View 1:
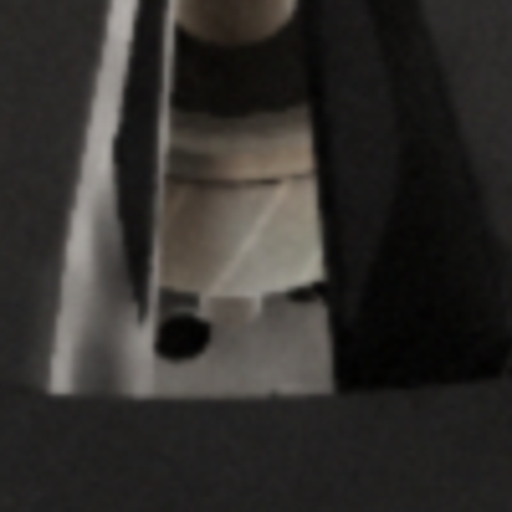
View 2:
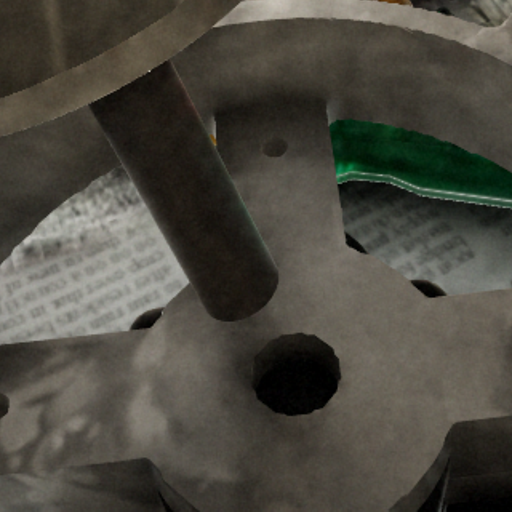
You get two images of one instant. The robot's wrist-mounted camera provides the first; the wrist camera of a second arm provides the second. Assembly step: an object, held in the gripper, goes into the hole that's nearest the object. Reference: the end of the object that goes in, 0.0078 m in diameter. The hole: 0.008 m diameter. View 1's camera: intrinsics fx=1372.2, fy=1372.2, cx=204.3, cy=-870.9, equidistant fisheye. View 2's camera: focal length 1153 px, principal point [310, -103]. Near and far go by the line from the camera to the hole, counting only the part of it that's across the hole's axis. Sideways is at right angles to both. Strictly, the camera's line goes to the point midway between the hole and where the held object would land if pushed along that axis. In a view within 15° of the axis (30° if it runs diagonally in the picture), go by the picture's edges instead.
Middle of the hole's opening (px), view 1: [179, 333]
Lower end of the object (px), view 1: [230, 303]
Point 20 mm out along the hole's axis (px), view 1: [148, 301]
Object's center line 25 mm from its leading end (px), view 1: [231, 208]
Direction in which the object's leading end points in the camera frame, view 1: [0.01, 0.98, 0.21]
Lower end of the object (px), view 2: [240, 286]
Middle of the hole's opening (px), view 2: [295, 373]
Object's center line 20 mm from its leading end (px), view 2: [159, 138]
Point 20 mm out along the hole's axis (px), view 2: [285, 235]
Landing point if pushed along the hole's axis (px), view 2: [243, 315]
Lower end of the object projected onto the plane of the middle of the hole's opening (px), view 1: [236, 310]

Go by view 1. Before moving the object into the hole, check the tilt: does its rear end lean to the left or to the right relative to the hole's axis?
Right

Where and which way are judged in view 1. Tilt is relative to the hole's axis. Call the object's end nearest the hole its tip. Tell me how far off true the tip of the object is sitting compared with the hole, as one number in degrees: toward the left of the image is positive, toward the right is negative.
15.8°

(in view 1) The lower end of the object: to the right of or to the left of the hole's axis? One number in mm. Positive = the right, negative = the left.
7.9

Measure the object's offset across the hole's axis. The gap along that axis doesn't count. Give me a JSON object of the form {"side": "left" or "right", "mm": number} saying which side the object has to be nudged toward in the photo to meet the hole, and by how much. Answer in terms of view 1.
{"side": "left", "mm": 7.9}

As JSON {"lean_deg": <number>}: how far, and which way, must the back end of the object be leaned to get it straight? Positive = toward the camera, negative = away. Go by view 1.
{"lean_deg": 7.2}

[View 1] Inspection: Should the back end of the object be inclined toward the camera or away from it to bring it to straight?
The back end should be inclined 7.2° toward the camera.
